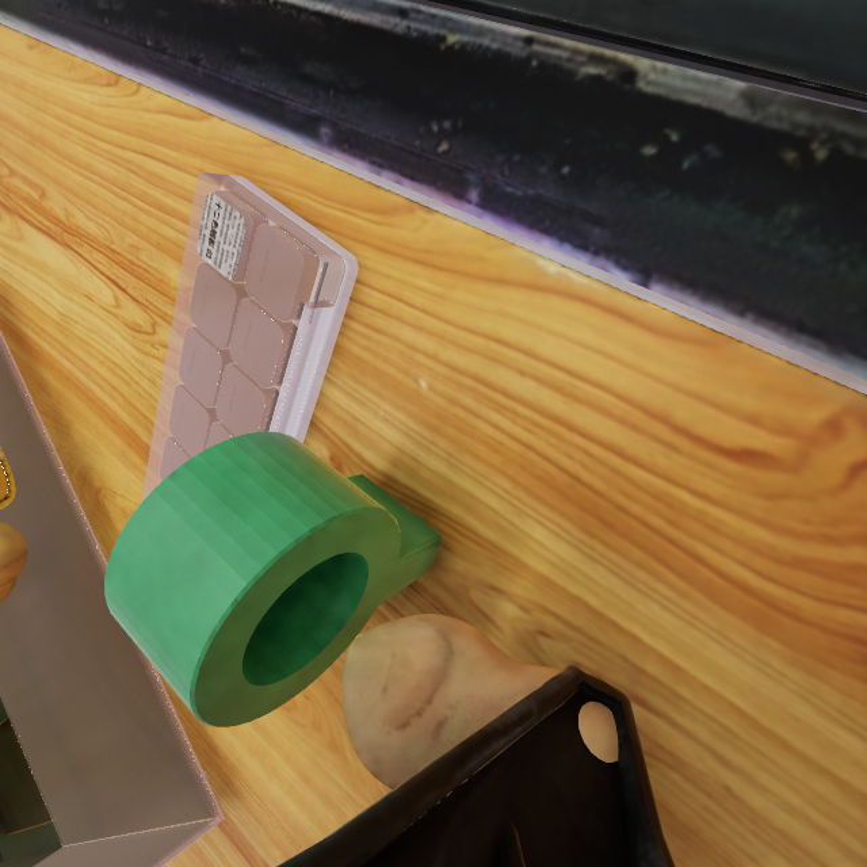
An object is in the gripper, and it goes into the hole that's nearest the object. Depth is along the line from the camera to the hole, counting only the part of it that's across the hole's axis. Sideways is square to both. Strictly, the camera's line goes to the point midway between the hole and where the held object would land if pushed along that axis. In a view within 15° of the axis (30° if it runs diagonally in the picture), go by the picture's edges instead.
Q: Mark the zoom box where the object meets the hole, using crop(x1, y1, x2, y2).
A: crop(200, 440, 530, 770)
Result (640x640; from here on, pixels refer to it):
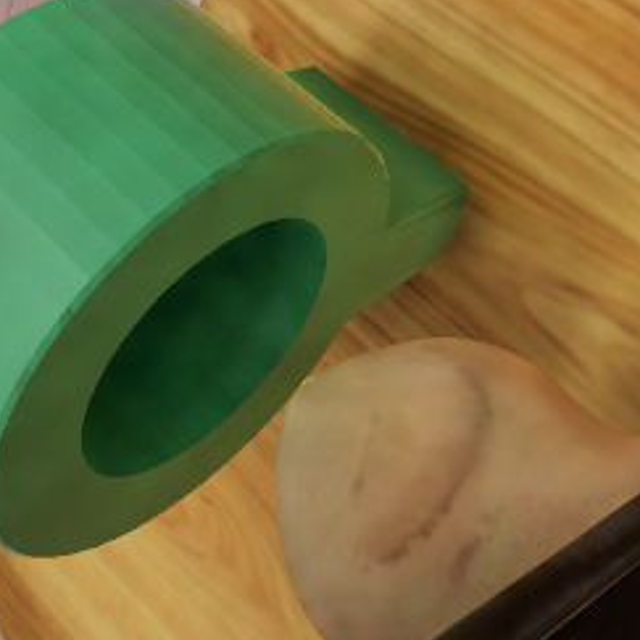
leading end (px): (296, 396)
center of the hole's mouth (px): (213, 347)
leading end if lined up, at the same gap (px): (282, 414)
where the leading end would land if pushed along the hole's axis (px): (226, 330)

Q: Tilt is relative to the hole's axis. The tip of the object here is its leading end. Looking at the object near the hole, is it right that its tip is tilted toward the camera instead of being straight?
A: Yes

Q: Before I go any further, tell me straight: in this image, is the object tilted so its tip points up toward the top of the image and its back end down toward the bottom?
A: No

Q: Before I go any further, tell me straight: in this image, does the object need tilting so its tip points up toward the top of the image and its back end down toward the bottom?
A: Yes
